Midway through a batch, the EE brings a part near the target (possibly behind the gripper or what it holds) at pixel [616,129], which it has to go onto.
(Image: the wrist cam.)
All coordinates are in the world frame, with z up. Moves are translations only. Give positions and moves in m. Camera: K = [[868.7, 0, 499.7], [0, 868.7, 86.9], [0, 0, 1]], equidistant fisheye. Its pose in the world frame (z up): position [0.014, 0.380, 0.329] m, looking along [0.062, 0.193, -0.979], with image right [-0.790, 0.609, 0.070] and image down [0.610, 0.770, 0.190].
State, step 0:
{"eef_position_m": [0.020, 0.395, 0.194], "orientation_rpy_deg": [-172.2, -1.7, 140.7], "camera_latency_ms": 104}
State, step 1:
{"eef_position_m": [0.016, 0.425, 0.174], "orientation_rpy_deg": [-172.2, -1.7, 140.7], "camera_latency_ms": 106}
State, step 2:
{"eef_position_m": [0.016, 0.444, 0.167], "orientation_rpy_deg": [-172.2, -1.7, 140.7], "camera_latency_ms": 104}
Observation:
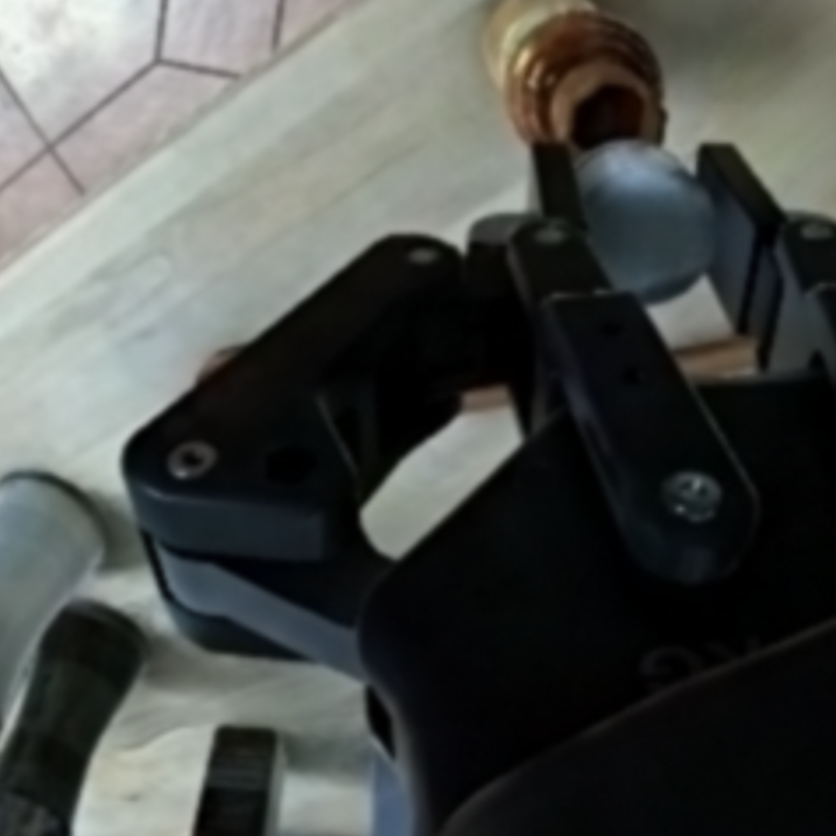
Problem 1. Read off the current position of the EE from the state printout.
[0.016, 0.444, 0.167]
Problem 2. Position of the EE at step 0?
[0.020, 0.395, 0.194]
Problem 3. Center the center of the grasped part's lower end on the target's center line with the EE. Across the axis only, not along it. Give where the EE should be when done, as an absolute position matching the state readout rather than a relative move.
[0.007, 0.436, 0.167]
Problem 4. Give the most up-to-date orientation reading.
[-172.2, -1.7, 140.7]
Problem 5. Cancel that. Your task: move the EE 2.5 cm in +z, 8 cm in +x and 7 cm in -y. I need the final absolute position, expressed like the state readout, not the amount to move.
[0.096, 0.374, 0.192]
